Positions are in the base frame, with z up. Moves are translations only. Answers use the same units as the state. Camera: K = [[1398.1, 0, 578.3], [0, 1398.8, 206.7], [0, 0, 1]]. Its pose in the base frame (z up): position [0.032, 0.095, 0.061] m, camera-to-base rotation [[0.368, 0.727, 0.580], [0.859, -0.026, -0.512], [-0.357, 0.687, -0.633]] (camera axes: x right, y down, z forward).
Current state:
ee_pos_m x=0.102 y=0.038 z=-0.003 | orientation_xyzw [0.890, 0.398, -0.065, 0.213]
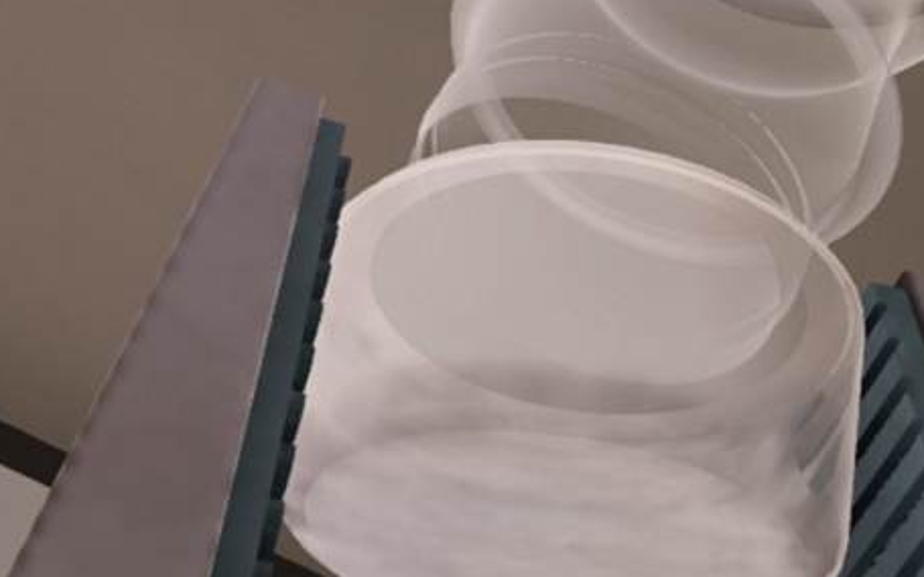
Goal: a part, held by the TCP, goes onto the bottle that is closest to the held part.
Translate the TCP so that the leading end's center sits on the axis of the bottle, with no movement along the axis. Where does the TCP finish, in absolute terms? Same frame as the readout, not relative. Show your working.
Now at x=0.102 y=0.038 z=-0.003
Move by x=-0.001 y=-0.002 z=0.000
x: 0.102 - 0.001 = 0.101
y: 0.038 - 0.002 = 0.036
z: -0.003 + 0.000 = -0.003
Answer: x=0.101 y=0.036 z=-0.003
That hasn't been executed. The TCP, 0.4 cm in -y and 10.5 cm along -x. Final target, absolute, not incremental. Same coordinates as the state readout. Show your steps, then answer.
Now at x=0.102 y=0.038 z=-0.003
Move by x=-0.105 y=-0.004 z=0.000
x: 0.102 - 0.105 = -0.003
y: 0.038 - 0.004 = 0.034
z: -0.003 + 0.000 = -0.003
Answer: x=-0.003 y=0.034 z=-0.003
